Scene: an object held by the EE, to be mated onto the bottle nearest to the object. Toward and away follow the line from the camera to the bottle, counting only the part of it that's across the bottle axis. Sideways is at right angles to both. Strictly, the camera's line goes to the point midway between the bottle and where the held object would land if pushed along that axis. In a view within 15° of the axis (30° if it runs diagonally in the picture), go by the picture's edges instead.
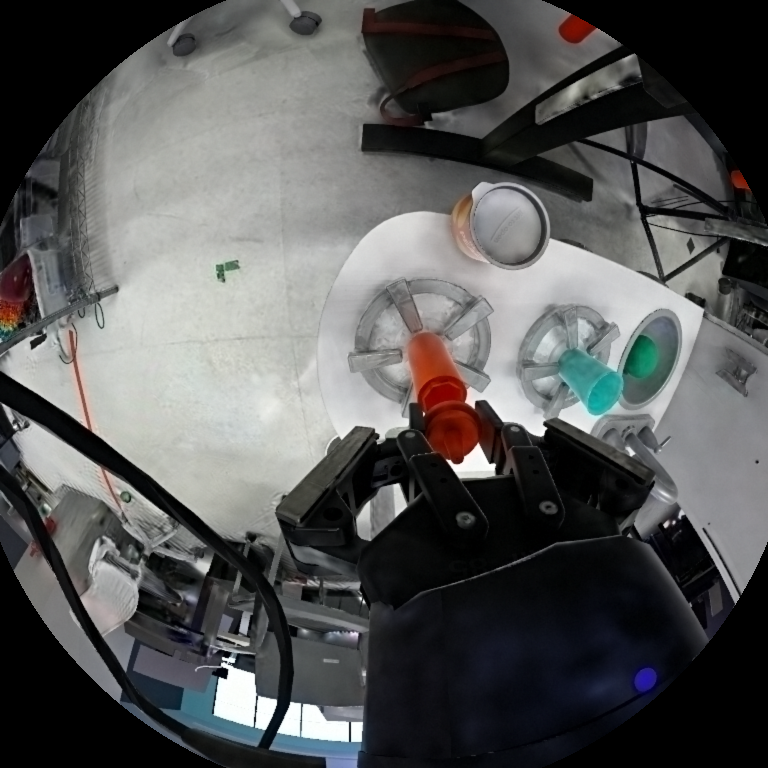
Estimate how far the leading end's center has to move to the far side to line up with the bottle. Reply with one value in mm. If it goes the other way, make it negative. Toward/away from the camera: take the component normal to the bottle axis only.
4
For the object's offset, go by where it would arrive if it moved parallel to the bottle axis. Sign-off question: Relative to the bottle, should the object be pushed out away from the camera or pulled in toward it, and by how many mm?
Out away from the camera, 4 mm
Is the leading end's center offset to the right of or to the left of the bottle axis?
left
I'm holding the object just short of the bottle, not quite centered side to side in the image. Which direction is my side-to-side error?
Leftward.
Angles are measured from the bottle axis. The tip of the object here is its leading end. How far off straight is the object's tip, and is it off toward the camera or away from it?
12°, away from the camera
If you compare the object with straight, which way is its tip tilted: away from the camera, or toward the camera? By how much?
Away from the camera, 12 degrees
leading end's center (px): (450, 428)
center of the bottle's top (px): (443, 400)
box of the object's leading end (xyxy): [419, 399, 480, 454]
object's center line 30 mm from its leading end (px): (459, 457)
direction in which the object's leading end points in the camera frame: [0.06, -0.32, 0.95]
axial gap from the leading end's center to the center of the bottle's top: 33 mm
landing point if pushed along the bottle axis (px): (439, 397)
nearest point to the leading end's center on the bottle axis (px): (455, 432)
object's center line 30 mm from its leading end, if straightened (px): (463, 466)
